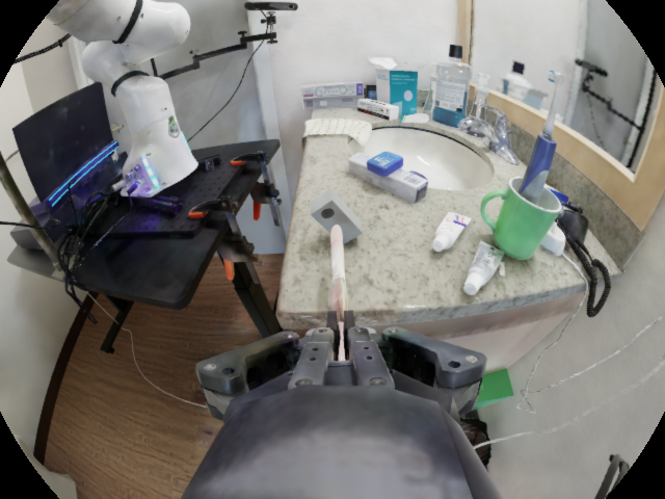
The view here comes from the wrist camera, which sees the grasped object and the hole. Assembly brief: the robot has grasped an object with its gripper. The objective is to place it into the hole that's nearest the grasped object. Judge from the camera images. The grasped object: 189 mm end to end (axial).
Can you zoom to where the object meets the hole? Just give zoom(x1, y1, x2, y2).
zoom(290, 170, 400, 280)
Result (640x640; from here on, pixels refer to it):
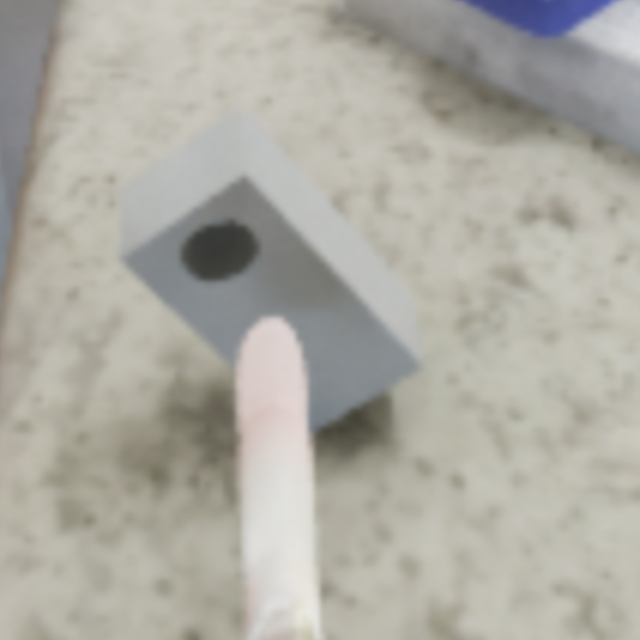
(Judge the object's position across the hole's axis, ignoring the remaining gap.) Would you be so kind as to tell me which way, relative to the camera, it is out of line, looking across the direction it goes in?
Away from the camera
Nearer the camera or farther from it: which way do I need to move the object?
Nearer the camera.
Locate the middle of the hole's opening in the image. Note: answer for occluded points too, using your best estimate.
[219, 251]
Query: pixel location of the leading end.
[268, 330]
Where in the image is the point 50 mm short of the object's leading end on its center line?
[277, 525]
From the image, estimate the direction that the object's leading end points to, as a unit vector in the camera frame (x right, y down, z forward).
[-0.02, -0.67, 0.75]
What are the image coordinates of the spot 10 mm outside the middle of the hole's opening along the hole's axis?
[220, 284]
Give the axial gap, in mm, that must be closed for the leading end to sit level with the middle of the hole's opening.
18 mm
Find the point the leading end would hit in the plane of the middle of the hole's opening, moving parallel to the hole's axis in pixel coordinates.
[264, 269]
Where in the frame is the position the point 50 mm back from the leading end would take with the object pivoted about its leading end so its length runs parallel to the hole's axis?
[281, 535]
